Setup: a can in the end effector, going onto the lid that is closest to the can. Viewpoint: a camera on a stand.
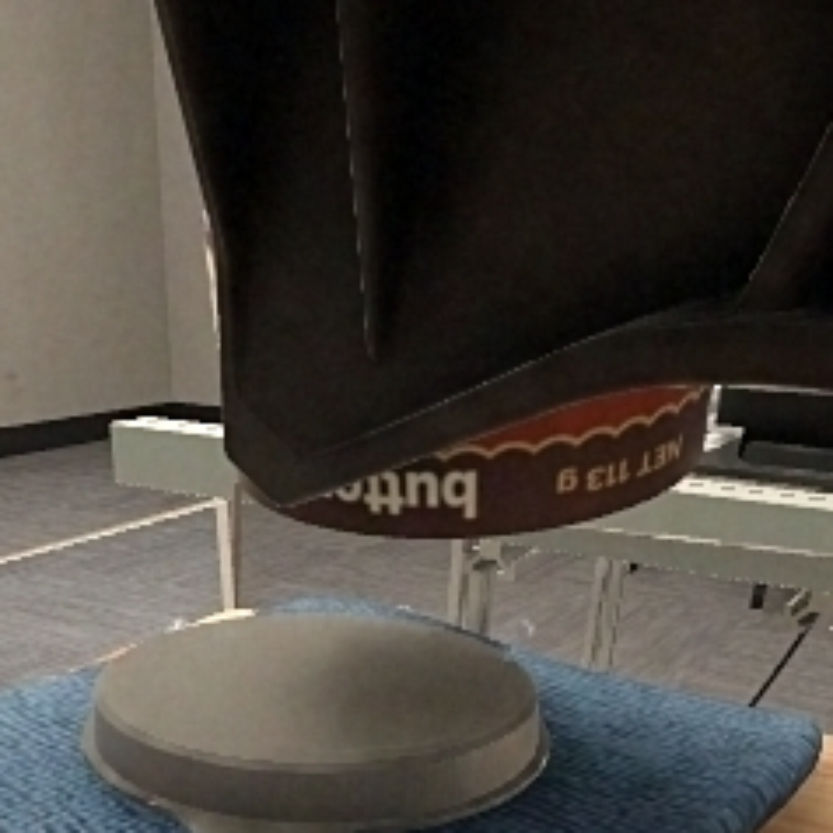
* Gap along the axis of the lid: 27.8 mm
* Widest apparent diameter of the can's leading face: 470 px
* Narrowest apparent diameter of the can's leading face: 165 px
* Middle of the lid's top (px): x=316, y=674
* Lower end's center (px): x=462, y=442
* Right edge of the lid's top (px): x=541, y=682
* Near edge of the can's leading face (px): x=475, y=538
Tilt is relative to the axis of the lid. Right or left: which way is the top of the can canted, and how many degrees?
Left, 5 degrees
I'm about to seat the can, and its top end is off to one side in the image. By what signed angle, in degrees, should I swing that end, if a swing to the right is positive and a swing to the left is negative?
5°
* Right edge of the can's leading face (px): x=700, y=427
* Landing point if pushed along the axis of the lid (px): x=448, y=635
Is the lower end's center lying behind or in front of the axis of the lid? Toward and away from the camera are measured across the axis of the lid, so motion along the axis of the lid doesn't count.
Behind
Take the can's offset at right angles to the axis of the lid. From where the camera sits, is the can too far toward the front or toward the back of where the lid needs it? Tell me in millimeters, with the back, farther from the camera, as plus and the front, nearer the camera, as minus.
+19.6 mm
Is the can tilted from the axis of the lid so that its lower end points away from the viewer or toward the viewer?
Away
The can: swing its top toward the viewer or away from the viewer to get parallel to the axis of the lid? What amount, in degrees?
10 deg away
